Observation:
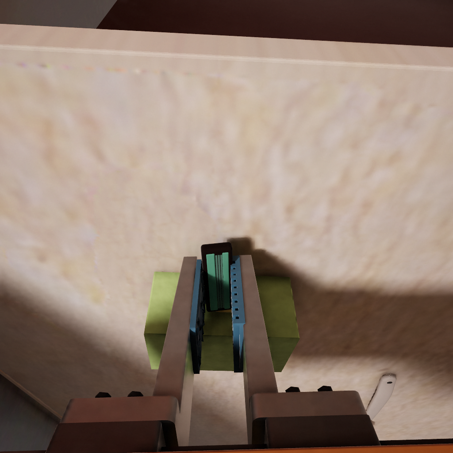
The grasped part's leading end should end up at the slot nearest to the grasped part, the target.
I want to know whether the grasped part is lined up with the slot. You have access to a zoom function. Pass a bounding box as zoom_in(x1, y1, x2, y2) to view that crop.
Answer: zoom_in(180, 240, 290, 350)
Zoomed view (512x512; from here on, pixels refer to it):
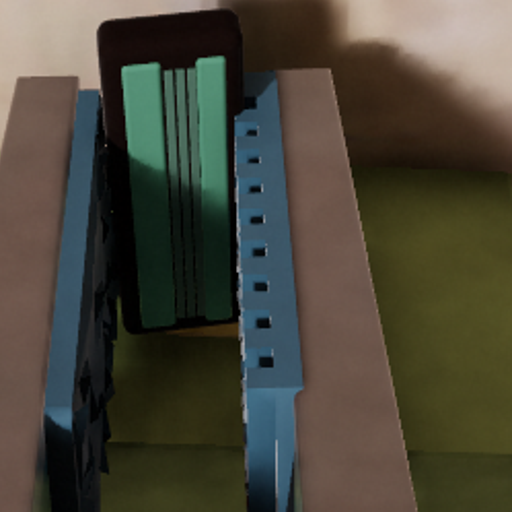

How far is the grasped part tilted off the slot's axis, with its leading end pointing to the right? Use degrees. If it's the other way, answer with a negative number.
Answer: 6.8

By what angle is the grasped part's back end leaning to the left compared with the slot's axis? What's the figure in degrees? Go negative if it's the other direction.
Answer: 6.8

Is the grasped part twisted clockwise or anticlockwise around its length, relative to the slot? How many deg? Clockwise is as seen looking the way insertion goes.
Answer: 6.5 degrees anticlockwise

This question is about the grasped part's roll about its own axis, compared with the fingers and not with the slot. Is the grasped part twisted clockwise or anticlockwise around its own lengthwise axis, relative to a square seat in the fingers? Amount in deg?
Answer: 6.0 degrees anticlockwise

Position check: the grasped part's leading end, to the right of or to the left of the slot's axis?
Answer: left

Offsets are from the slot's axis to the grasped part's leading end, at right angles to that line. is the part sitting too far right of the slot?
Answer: no

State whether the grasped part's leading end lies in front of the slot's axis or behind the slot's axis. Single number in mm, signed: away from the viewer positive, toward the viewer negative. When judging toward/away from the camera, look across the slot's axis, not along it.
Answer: -3.4

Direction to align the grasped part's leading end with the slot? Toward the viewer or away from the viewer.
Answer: away

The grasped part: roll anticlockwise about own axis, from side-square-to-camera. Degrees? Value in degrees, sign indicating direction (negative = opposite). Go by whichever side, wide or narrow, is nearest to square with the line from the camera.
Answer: 3.8

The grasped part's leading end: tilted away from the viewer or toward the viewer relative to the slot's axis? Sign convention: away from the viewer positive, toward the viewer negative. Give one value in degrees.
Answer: -7.1

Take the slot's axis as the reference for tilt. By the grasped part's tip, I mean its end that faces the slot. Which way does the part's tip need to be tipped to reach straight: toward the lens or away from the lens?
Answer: Away from the lens, by 7.1°.

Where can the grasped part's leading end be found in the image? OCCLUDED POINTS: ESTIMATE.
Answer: (184, 315)

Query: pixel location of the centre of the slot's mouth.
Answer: (218, 308)

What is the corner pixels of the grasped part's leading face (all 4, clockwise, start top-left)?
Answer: (120, 304), (242, 290), (248, 326), (124, 341)

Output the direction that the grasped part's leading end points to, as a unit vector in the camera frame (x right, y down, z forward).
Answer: [0.02, 0.77, 0.64]

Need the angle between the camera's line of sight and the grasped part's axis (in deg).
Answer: 37.1

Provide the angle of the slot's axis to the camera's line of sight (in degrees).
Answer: 29.7

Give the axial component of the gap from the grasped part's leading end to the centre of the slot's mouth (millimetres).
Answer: 3.4

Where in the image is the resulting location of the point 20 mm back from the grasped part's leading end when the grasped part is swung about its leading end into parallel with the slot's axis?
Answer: (198, 207)

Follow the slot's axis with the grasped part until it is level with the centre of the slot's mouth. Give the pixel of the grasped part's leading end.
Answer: (181, 332)
